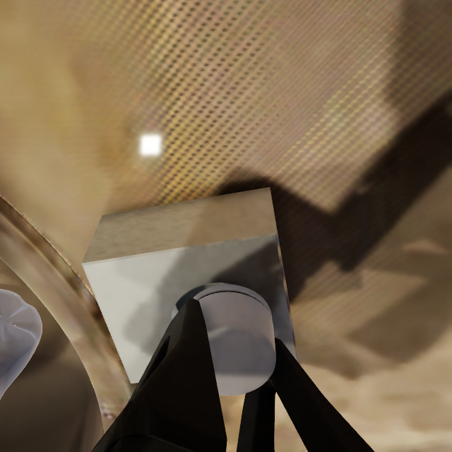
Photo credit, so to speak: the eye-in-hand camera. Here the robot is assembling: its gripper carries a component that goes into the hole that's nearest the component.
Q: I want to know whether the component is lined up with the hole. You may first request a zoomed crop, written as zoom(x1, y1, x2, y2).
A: zoom(120, 190, 350, 420)
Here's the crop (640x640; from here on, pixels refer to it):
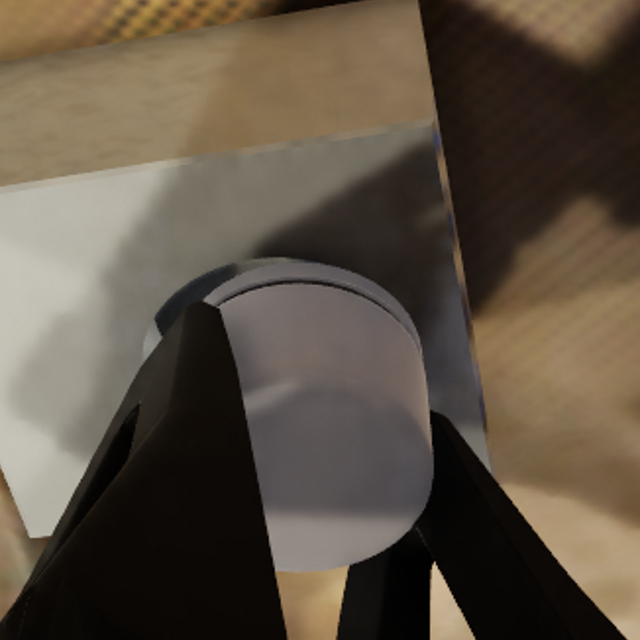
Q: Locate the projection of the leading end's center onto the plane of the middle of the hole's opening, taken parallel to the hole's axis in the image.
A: (300, 345)
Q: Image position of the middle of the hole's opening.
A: (278, 367)
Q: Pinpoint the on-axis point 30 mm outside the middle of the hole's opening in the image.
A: (273, 549)
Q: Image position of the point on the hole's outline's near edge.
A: (280, 257)
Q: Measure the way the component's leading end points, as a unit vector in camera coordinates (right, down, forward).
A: [0.02, -0.51, 0.86]
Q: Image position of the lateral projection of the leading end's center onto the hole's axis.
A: (278, 380)
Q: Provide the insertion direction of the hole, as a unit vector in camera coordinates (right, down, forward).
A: [0.01, -0.51, 0.86]
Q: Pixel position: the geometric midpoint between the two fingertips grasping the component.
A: (296, 392)
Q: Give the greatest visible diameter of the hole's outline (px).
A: 273 px
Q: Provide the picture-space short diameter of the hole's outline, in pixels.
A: 207 px
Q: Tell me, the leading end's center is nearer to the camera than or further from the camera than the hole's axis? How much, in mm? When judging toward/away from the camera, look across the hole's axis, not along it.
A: Nearer, 4 mm
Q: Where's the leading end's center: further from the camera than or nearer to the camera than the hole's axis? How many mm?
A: Nearer, 4 mm
